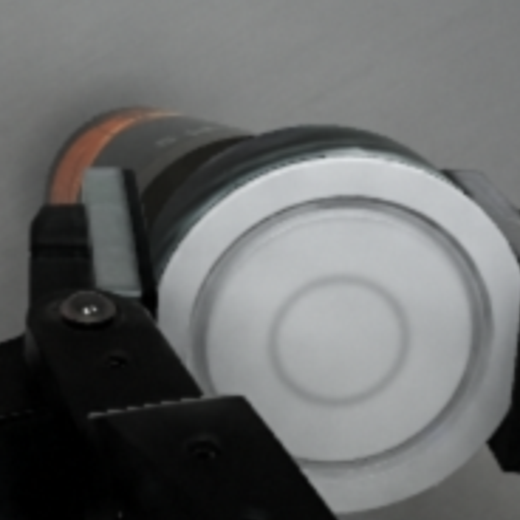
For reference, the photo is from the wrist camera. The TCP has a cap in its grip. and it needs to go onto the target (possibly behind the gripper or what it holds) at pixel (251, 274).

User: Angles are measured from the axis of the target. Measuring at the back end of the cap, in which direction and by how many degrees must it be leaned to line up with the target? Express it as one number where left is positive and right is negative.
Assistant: -4.7°
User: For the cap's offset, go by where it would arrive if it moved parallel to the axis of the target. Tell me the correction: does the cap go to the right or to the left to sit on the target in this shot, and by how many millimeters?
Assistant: To the right, 3.7 millimeters
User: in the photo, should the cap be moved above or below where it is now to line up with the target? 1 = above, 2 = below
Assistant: 2
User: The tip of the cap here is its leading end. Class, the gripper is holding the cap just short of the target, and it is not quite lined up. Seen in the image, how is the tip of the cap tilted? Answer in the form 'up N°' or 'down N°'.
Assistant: up 11.1°
